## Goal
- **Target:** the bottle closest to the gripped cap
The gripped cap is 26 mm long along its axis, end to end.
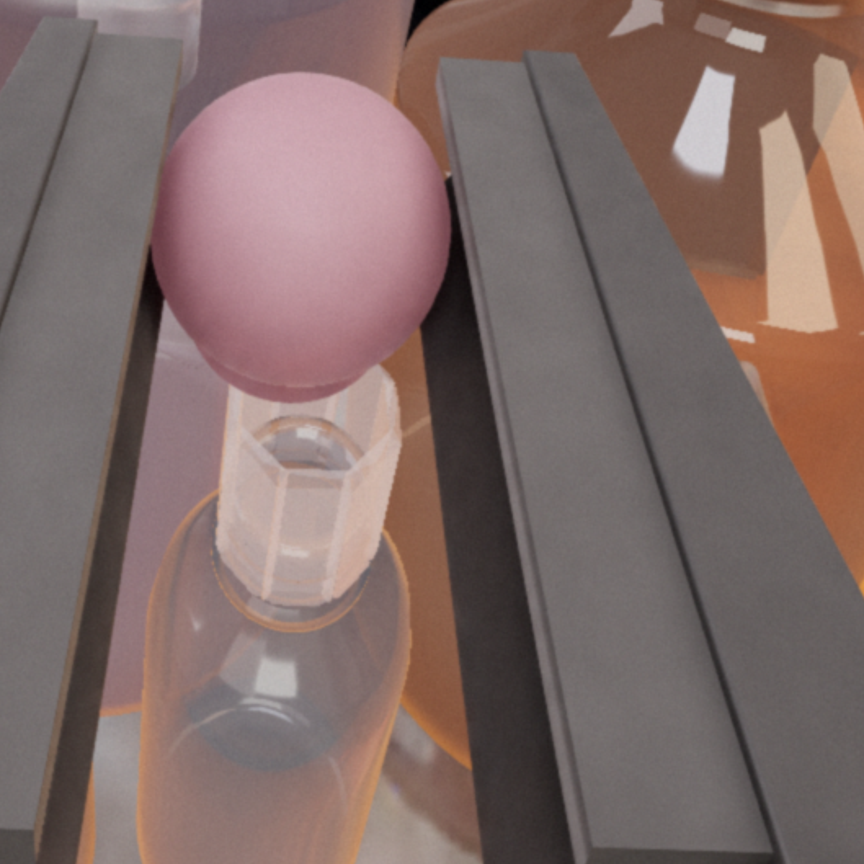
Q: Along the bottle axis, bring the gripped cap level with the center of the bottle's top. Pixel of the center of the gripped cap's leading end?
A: (274, 413)

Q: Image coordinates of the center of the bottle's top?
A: (315, 401)

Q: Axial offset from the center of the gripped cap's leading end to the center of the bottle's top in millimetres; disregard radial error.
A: 16.4 mm

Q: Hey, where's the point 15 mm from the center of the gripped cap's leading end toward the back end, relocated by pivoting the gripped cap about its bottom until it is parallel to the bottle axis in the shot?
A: (305, 178)

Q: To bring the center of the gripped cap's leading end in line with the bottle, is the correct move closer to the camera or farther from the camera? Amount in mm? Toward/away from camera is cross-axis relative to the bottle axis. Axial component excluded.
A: 2.2 mm farther

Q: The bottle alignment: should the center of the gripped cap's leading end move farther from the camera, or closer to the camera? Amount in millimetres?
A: 2.2 mm farther

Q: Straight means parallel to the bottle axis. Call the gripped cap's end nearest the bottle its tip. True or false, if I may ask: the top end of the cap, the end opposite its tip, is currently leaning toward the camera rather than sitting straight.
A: True

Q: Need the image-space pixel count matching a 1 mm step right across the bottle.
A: 9.8

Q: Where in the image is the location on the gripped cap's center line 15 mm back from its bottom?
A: (302, 210)

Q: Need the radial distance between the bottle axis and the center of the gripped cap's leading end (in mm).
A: 4.6
